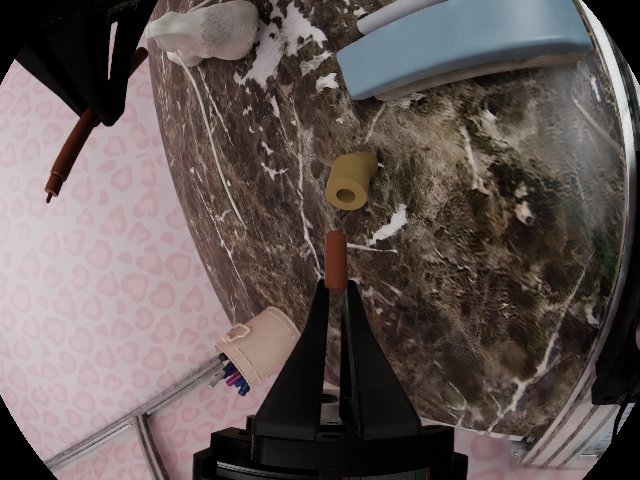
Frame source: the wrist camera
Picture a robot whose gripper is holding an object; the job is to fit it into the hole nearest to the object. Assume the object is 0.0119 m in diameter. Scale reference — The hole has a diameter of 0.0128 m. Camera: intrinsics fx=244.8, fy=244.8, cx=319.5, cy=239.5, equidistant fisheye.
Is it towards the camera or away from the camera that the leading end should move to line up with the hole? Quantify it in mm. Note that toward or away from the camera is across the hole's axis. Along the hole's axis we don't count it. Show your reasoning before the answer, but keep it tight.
Leading end at (335, 234), hole at (345, 195)
Gap along the axis ≈ 35.2 mm
Pushed straight in, it lands at (345, 191)
Its miss has a component of 4.4 px towards the camera
Scale that way ≈ 1.09 px/mm
Offset = 4.4 / 1.09 = 4.0 mm
=> 4.0 mm away

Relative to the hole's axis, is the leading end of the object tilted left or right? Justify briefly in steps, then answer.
Leading end at (335, 234)
30 mm back along its center line: (336, 286)
If it were straight, that would be at (324, 283)
The difference has a component of 12.6 px right
At about 2.0 px/mm, that's 12.6 / 2.0 = 6.3 mm
Its tail end leans asin(6.3 / 30) = 12° that way, so its leading end points left
=> left

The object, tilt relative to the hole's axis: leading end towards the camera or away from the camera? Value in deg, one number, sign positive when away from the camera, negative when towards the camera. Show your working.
Leading end at (335, 234)
30 mm back along its center line: (336, 286)
If it were straight, that would be at (324, 283)
The difference has a component of 2.2 px away from the camera
At about 0.81 px/mm, that's 2.2 / 0.81 = 2.7 mm
Its tail end leans asin(2.7 / 30) = 5° that way, so its leading end points towards the camera
=> -5
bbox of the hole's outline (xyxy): [336, 188, 355, 202]
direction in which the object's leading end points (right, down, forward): [0.02, -0.88, 0.47]
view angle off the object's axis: 61°
